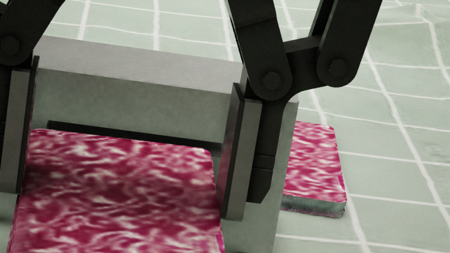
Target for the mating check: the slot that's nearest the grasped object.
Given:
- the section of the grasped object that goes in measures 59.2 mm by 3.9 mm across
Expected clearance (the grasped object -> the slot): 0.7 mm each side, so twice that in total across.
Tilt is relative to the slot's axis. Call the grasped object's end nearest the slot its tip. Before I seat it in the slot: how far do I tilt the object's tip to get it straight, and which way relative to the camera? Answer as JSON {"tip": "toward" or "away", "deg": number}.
{"tip": "away", "deg": 3}

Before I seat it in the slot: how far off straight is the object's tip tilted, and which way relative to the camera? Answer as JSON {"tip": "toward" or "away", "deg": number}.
{"tip": "toward", "deg": 3}

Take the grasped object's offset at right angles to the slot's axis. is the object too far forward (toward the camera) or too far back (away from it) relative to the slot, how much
too far forward, 3.8 mm

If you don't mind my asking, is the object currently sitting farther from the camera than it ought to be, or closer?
closer

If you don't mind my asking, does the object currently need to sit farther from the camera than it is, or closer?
farther

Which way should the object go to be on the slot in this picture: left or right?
right

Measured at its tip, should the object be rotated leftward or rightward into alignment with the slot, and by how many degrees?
Rightward, 3°
